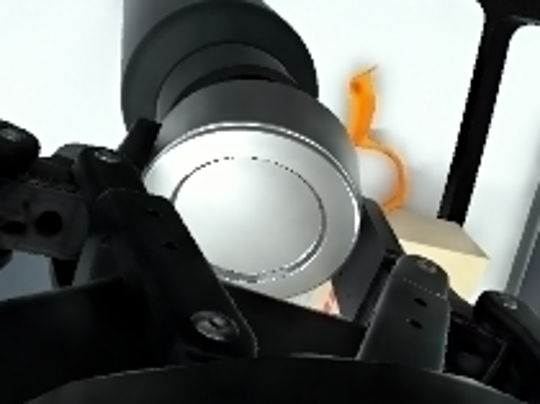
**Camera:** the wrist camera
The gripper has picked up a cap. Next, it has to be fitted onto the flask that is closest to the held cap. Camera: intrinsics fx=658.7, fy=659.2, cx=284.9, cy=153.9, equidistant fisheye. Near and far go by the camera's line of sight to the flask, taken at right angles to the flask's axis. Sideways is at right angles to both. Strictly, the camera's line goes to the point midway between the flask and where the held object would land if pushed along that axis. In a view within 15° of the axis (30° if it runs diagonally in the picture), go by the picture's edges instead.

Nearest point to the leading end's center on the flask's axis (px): [254, 173]
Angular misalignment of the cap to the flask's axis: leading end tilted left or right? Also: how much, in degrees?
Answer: 18 degrees right
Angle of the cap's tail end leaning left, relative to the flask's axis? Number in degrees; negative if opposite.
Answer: 18
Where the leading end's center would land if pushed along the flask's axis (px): [240, 142]
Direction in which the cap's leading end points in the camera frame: [0.04, -0.54, 0.84]
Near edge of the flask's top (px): [208, 71]
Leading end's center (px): [253, 172]
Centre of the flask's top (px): [240, 143]
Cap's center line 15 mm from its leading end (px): [248, 206]
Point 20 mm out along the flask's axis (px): [253, 170]
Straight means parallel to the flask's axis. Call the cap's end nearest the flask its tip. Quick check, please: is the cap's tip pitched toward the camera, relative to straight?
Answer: Yes
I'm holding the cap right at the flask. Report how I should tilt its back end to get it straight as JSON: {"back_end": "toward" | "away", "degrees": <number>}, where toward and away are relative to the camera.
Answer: {"back_end": "toward", "degrees": 4}
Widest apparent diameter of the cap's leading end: 209 px
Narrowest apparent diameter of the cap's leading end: 172 px
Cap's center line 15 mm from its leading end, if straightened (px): [264, 197]
